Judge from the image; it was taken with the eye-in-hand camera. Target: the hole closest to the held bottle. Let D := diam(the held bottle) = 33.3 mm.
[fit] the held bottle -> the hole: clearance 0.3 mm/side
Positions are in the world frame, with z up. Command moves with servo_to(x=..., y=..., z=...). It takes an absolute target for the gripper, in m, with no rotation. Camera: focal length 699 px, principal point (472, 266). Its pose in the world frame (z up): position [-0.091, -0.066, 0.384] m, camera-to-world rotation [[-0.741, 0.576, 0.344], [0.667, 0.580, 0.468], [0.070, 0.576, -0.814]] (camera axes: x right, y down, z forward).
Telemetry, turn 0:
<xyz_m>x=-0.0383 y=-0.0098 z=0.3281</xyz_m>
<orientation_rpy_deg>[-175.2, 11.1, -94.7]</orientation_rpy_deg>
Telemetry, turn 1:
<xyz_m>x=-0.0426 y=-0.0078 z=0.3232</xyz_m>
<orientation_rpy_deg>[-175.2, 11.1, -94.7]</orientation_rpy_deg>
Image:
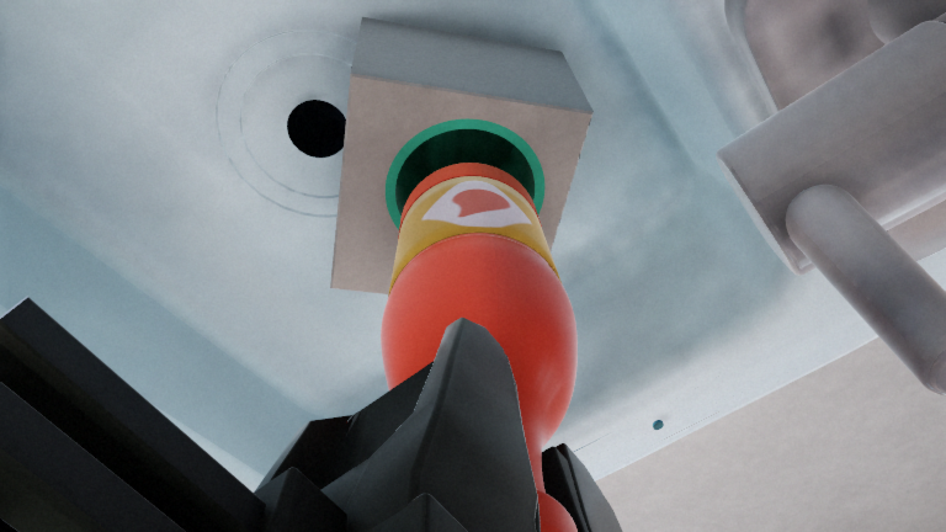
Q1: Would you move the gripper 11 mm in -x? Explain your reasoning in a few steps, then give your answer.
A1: Now at x=-0.0426 y=-0.0078 z=0.3232
Move by x=-0.0110 y=0.0000 z=0.0000
x: -0.0426 - 0.0110 = -0.0536
y: -0.0078 + 0.0000 = -0.0078
z: 0.3232 + 0.0000 = 0.3232
So: servo_to(x=-0.0536, y=-0.0078, z=0.3232)
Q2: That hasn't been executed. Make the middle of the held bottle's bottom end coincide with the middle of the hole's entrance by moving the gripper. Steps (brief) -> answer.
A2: Now at x=-0.0426 y=-0.0078 z=0.3232
Move by x=-0.0039 y=-0.0052 z=-0.0052
x: -0.0426 - 0.0039 = -0.0465
y: -0.0078 - 0.0052 = -0.0130
z: 0.3232 - 0.0052 = 0.3180
So: servo_to(x=-0.0465, y=-0.0130, z=0.3180)
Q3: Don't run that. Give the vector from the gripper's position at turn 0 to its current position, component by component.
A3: x=-0.0043 y=0.0020 z=-0.0049
